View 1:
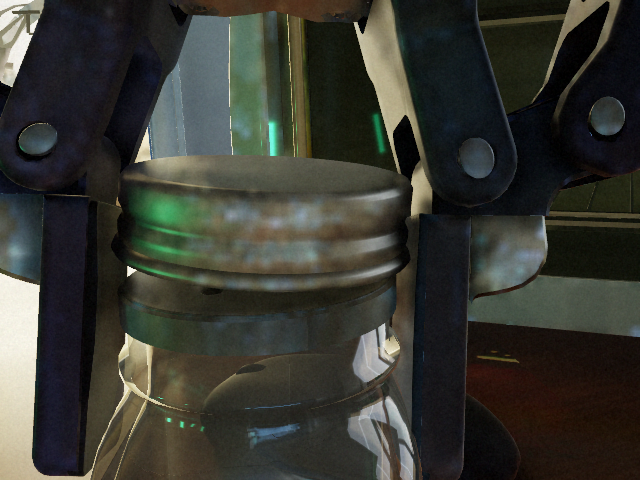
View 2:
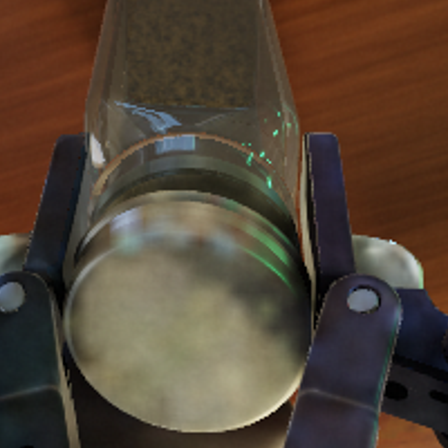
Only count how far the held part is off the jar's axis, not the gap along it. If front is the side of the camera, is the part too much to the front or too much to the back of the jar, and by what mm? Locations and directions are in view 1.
Too much to the back, 4 mm.
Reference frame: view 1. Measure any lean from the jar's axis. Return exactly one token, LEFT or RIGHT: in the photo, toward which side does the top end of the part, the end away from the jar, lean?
RIGHT
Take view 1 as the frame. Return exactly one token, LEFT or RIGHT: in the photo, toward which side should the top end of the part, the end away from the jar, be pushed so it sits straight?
LEFT
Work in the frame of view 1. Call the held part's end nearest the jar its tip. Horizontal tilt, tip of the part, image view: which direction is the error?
Left
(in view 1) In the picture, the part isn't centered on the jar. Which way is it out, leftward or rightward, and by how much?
Rightward, 1 mm
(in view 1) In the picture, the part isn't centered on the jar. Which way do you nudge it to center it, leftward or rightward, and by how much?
Leftward, 1 mm
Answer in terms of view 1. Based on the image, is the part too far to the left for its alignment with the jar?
No
